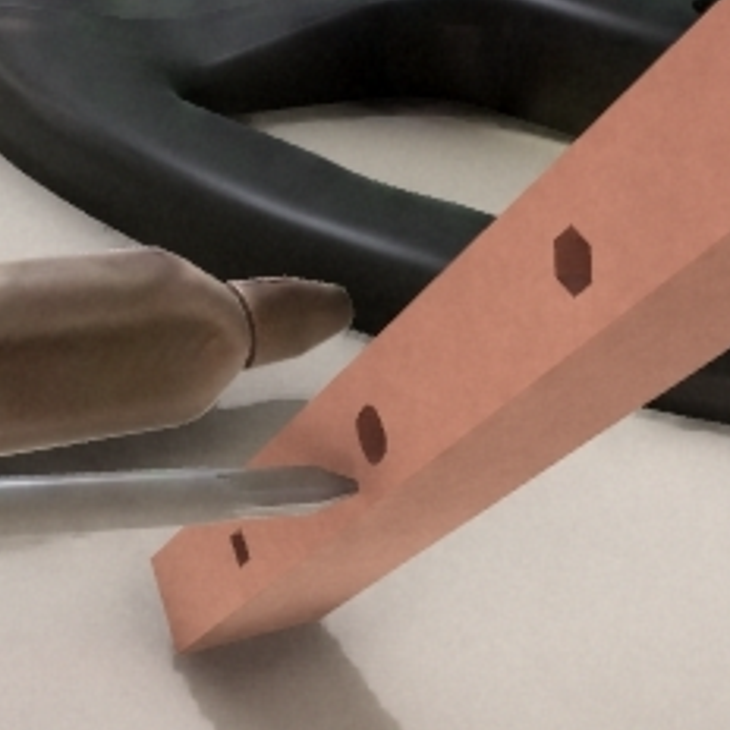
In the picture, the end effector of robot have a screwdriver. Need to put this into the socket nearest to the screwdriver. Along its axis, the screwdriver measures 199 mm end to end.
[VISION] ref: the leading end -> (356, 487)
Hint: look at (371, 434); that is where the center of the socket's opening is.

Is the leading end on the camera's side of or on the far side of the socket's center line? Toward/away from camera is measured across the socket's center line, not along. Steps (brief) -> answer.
Leading end at (356, 487), socket at (371, 434)
Gap along the axis ≈ 1.3 mm
Pushed straight in, it lands at (368, 485)
Its miss has a component of 13.0 px away from the camera
Scale that way ≈ 4.2 px/mm
Offset = 13.0 / 4.2 = 3.1 mm
Final answer: far side
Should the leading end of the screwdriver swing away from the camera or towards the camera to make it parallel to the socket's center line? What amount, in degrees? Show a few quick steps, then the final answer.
If it were straight, the screwdriver would be seen about 65° from end-on
It's seen about 71° from end-on
Its rear end leans 71 - 65 = 6° away from the camera, so its leading end points towards the camera
Final answer: away, 6 degrees
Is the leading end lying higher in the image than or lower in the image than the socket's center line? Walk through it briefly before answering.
Leading end at (356, 487), socket at (371, 434)
Gap along the axis ≈ 1.3 mm
Pushed straight in, it lands at (368, 485)
Its miss has a component of 48.9 px down in the image
Scale that way ≈ 9.5 px/mm
Offset = 48.9 / 9.5 = 5.1 mm
Final answer: lower
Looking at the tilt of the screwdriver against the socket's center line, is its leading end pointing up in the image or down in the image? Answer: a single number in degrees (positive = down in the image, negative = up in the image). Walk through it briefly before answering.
Leading end at (356, 487)
30 mm back along its center line: (61, 503)
If it were straight, that would be at (74, 546)
The difference has a component of 45.1 px up in the image
At about 10.41 px/mm, that's 45.1 / 10.41 = 4.3 mm
Its rear end leans asin(4.3 / 30) = 8° that way, so its leading end points down in the image
Final answer: +8
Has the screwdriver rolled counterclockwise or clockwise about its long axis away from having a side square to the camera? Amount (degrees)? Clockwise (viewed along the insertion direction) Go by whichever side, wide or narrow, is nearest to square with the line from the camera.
Can't tell exactly from this view: probably between 1 degree counterclockwise and 30 degrees counterclockwise. I'd look again from closer, or from another side.
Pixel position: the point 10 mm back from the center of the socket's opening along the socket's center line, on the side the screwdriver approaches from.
(283, 451)
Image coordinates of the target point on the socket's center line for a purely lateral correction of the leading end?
(359, 436)
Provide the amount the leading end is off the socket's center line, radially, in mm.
6.0 mm
